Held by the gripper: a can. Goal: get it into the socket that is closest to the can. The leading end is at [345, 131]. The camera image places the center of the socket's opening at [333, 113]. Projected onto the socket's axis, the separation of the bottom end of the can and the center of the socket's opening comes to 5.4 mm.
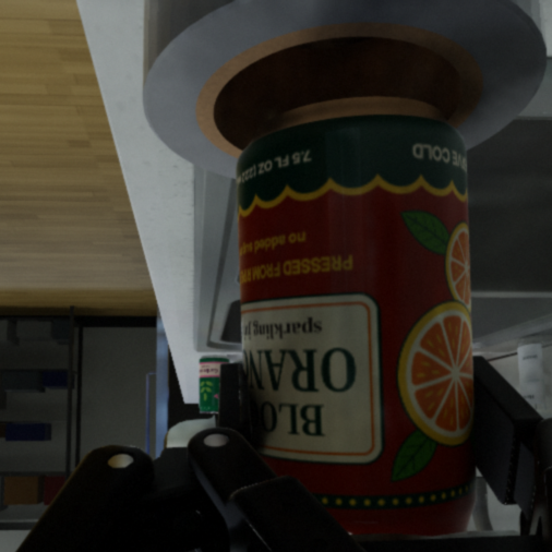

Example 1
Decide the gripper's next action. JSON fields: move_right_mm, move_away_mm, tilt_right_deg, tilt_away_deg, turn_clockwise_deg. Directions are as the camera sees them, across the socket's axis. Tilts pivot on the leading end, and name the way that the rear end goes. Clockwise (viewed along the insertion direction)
{"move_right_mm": -2.9, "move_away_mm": 0.0, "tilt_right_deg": 0, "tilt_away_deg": -8, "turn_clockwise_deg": 0}
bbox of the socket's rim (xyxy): [213, 36, 462, 165]
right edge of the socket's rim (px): [461, 100]
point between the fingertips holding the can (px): [346, 385]
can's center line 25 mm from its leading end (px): [349, 228]
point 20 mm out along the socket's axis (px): [336, 186]
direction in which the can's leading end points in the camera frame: [-0.04, -1.00, -0.01]
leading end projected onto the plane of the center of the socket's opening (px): [345, 112]
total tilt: 8°
